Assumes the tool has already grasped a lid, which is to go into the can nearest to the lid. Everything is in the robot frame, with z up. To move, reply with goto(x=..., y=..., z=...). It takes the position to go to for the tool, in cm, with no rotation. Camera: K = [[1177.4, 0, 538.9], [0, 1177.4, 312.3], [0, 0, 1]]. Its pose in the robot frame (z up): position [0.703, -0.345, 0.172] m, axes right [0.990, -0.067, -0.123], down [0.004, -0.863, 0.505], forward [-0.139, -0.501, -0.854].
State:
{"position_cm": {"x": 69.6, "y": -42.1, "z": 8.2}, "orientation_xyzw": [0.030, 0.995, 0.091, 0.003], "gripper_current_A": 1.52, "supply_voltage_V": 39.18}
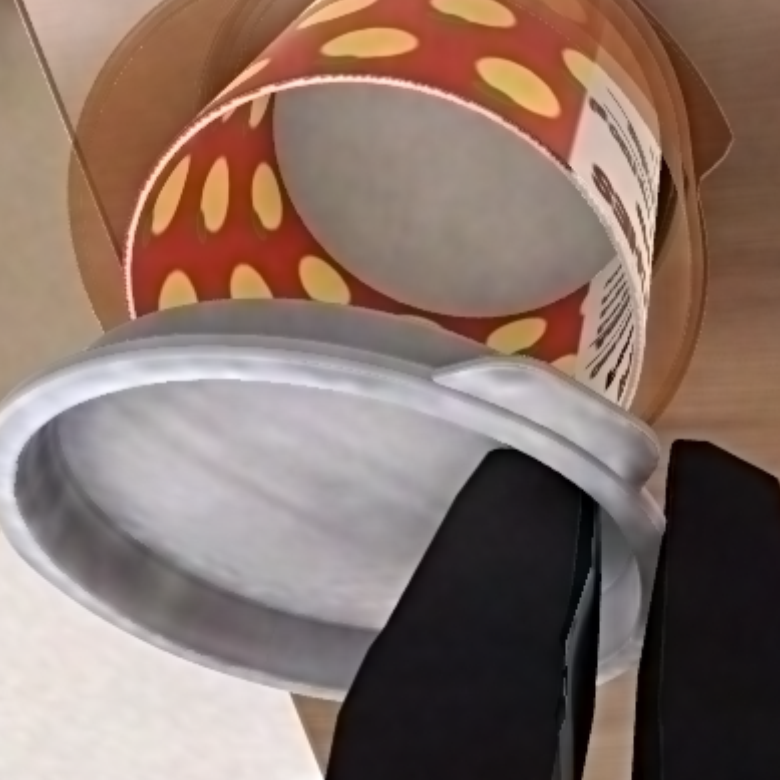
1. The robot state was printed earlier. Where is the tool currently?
{"x": 69.6, "y": -42.1, "z": 8.2}
